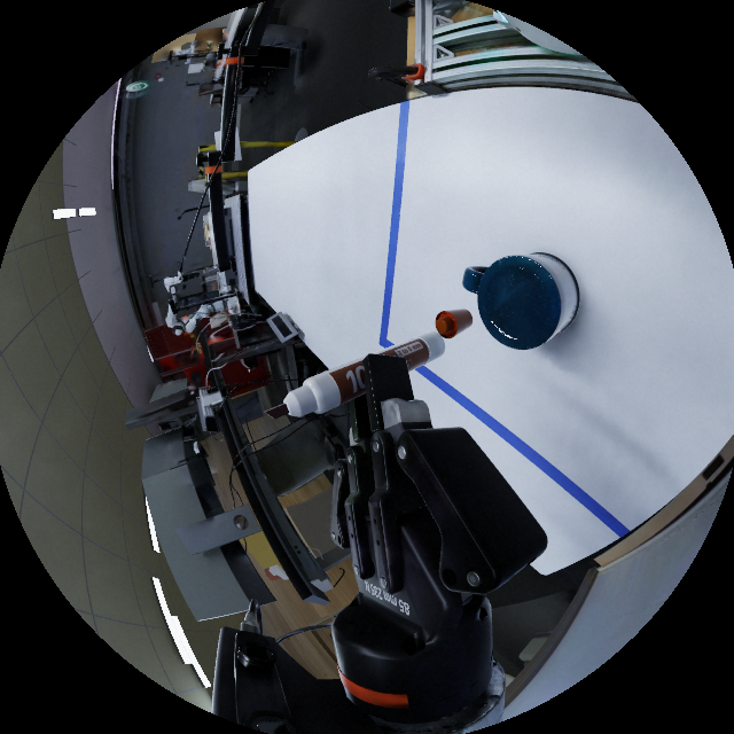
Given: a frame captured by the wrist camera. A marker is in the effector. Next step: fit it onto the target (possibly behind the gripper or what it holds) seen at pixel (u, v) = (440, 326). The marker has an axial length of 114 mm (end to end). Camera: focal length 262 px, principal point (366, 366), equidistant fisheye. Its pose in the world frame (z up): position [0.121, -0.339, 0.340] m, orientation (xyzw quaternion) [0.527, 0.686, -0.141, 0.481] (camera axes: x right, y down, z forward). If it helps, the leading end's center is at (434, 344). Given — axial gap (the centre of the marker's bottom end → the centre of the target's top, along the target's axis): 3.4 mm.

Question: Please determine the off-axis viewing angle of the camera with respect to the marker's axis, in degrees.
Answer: 40
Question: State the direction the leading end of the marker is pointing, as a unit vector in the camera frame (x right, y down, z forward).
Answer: [0.76, -0.31, 0.57]
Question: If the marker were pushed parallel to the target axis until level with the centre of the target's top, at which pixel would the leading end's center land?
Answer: (437, 343)
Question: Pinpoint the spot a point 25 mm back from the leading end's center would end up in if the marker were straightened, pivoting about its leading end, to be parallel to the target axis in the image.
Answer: (406, 355)
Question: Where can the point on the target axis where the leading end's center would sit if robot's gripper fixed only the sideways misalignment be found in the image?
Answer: (437, 328)
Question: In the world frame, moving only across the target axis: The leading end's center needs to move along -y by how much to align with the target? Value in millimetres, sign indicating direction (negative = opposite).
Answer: -1.3
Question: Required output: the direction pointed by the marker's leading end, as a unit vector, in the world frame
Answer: [0.04, -0.08, -1.00]
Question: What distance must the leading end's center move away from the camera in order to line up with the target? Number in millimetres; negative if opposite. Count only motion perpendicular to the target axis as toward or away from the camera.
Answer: -8.0
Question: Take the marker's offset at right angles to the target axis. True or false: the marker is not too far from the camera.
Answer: False
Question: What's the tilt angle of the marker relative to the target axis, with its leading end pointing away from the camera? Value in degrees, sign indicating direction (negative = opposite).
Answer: 5
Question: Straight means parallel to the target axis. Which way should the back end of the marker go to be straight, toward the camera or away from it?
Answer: Away from the camera, by 5°.
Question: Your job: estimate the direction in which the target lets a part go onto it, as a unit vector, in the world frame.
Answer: [0.00, 0.00, -1.00]
